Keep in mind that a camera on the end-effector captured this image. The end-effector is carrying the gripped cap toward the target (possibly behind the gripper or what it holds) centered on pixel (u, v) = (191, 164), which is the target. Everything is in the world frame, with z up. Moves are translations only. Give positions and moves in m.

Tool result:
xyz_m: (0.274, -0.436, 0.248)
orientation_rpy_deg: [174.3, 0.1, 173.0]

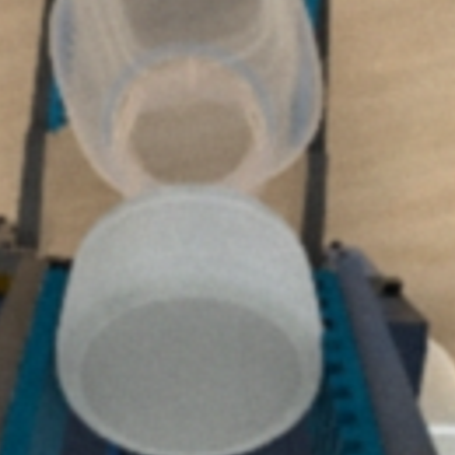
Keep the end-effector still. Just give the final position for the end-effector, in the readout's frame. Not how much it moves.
(0.274, -0.436, 0.248)
